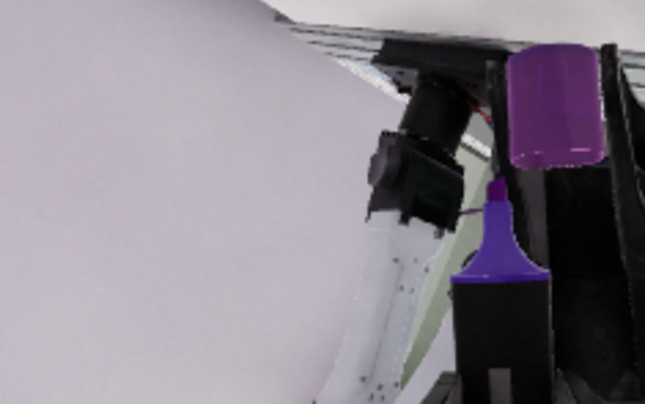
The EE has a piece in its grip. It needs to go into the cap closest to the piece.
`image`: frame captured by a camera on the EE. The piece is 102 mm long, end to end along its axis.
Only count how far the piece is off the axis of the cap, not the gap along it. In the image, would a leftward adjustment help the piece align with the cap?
No
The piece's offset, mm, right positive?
-17.3 mm
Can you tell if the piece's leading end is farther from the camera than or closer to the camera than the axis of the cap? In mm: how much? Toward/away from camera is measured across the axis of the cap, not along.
Hard to tell from this view: probably between 14.0 mm closer and 3.0 mm closer. A closer look or another angle would help.
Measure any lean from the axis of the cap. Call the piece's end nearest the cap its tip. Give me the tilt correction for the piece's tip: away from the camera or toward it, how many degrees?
Away from the camera, 10°
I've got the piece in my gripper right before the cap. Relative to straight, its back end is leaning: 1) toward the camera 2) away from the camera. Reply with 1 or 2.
2
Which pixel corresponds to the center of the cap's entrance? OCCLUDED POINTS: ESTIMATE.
(557, 159)
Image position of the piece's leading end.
(496, 177)
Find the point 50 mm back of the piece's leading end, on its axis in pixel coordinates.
(504, 358)
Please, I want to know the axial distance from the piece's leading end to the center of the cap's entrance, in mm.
6.2 mm
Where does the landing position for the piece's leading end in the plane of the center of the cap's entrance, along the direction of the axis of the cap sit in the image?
(495, 155)
